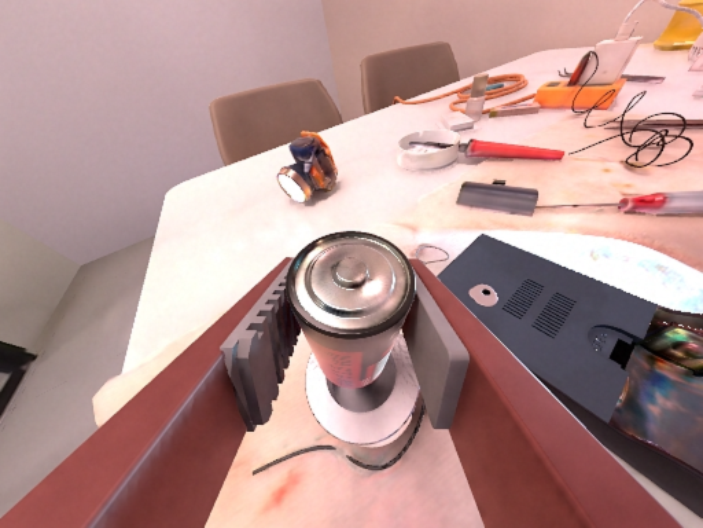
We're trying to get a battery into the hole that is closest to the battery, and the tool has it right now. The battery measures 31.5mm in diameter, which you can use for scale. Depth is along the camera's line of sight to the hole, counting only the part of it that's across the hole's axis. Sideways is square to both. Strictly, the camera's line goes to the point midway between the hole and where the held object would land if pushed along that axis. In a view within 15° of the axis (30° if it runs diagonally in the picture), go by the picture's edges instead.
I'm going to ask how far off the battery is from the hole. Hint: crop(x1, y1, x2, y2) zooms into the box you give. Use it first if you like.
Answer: crop(250, 230, 470, 450)
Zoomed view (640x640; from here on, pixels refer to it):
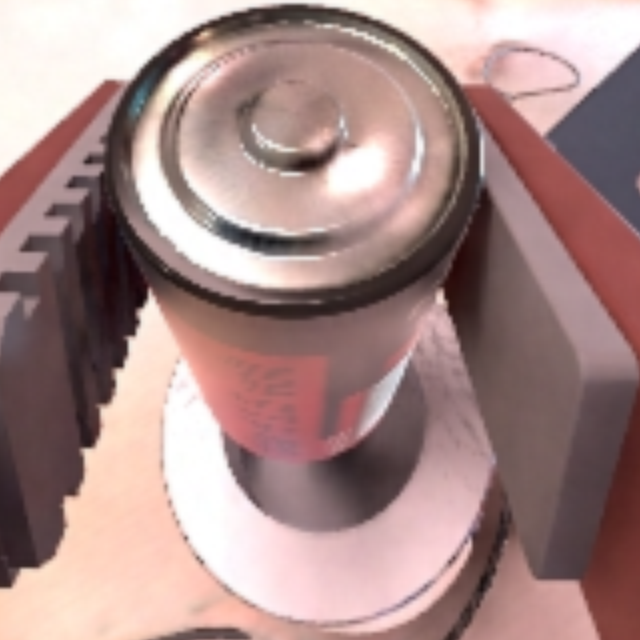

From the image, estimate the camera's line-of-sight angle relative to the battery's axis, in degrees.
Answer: 17°

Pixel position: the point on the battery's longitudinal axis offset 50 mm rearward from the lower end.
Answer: (294, 174)

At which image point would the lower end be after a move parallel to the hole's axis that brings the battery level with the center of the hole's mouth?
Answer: (310, 375)

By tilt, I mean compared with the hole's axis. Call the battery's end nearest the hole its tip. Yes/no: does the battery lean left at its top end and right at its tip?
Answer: no

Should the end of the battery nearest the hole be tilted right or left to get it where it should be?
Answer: right

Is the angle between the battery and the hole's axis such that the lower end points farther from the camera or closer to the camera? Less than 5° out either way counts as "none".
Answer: farther

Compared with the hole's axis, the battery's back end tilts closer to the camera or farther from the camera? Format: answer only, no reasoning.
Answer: closer

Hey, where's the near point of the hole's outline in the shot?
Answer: (372, 518)

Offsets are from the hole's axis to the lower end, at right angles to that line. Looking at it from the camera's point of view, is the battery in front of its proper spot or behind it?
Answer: behind

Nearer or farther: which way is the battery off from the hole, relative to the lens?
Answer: Farther

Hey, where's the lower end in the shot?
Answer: (297, 347)

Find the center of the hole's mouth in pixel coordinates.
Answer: (320, 407)
